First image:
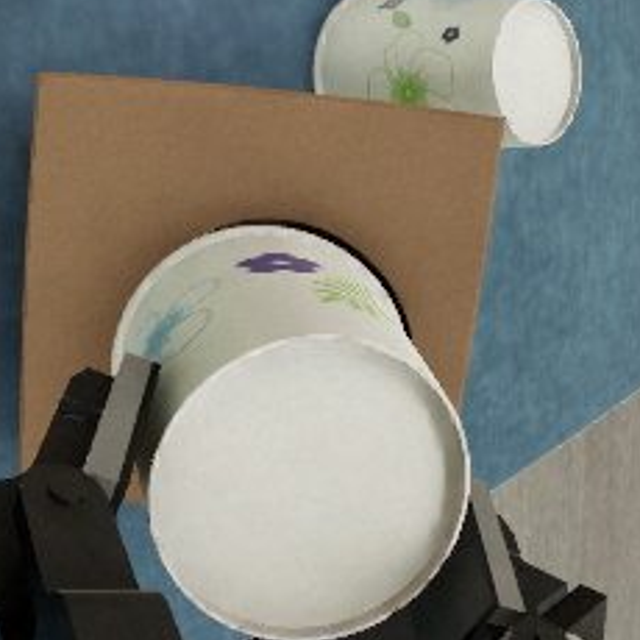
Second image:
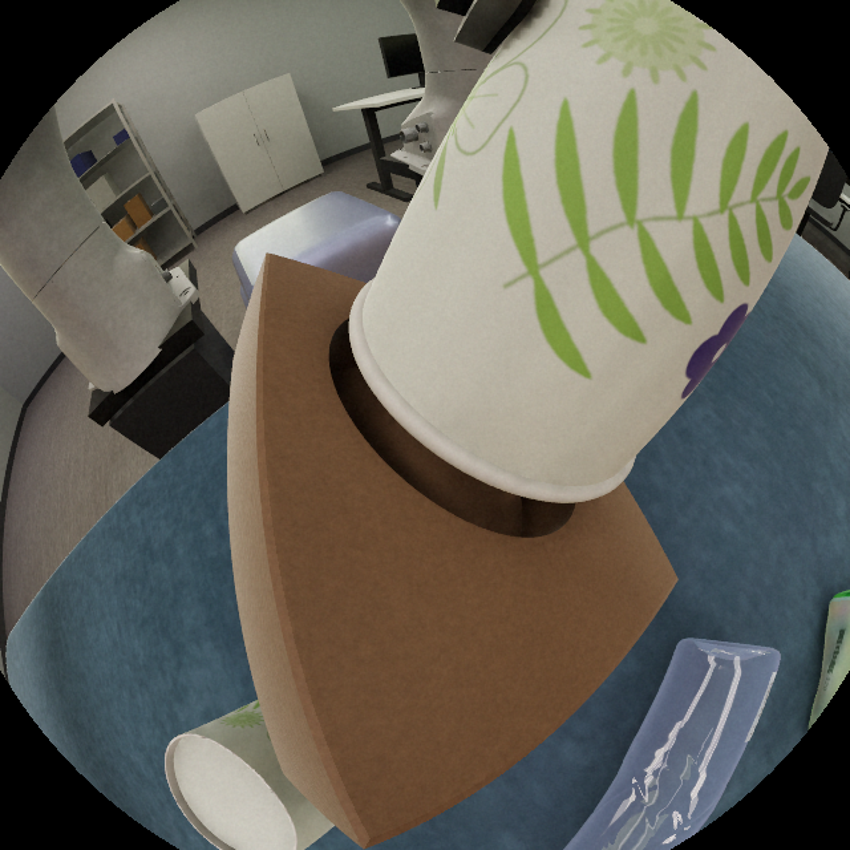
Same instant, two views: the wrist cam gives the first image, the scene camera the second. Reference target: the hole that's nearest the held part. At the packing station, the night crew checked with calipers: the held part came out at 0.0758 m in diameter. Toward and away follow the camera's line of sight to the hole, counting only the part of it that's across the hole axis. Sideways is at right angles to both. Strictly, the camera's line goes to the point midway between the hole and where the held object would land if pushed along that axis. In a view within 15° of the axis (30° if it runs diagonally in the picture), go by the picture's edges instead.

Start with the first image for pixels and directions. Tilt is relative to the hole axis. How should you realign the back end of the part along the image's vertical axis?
Tilt it down
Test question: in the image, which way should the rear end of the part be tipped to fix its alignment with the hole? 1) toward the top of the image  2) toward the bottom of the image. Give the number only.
2
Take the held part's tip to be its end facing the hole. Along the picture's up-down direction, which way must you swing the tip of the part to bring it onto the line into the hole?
Upward
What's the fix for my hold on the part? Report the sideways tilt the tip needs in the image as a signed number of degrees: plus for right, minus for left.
16°
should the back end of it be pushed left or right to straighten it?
left
